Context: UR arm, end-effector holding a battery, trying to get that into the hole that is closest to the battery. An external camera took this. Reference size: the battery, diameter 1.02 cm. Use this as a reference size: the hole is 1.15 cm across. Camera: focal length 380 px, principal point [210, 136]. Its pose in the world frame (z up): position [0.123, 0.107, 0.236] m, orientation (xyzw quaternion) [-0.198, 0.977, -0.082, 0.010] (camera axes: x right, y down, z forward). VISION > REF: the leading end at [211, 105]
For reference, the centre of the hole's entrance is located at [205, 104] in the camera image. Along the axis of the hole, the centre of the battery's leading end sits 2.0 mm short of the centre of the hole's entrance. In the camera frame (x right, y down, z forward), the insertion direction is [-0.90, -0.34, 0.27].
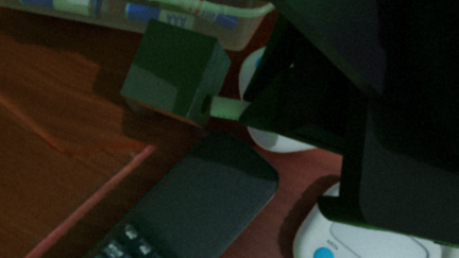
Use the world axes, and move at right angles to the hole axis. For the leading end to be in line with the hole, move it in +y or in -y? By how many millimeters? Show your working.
Move down in the image ≈ 0.4 mm, along [-0.05, 0.97, -0.23]
Move away from the camera ≈ -3.2 mm, along [-0.22, -0.24, -0.95]
y: 0.4 × 0.97 + -3.2 × -0.24 = 1.2 mm
Final answer: 1.2 mm +y
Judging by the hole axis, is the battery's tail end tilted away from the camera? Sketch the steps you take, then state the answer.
If it were straight, the battery would be seen about 73° from end-on
It's seen about 86° from end-on
Its tail end leans 86 - 73 = 13° away from the camera, so its leading end points towards the camera
Final answer: Yes
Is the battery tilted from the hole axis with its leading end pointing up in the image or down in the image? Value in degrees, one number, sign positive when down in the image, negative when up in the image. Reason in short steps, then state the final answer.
Leading end at [211, 105]
10 mm back along its center line: [230, 108]
If it were straight, that would be at [229, 111]
The difference has a component of 3.4 px up in the image
At about 1.97 px/mm, that's 3.4 / 1.97 = 1.7 mm
Its tail end leans asin(1.7 / 10) = 10° that way, so its leading end points down in the image
Final answer: 10
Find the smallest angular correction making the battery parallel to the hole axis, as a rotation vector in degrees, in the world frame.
[-3, 10, -12]
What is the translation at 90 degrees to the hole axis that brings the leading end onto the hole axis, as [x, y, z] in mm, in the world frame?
[0.7, 1.1, 2.9]
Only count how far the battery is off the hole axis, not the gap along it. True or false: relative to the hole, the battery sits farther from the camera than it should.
True
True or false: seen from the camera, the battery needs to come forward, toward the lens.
True
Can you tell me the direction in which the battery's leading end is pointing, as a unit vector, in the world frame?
[0.97, 0.22, -0.04]
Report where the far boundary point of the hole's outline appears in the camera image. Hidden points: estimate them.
[208, 105]
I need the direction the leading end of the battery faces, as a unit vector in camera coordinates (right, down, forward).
[-0.98, -0.17, 0.06]
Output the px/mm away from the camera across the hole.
0.6
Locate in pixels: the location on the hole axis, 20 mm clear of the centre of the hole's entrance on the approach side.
[242, 117]
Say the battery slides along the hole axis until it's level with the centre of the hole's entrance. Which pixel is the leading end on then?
[207, 104]
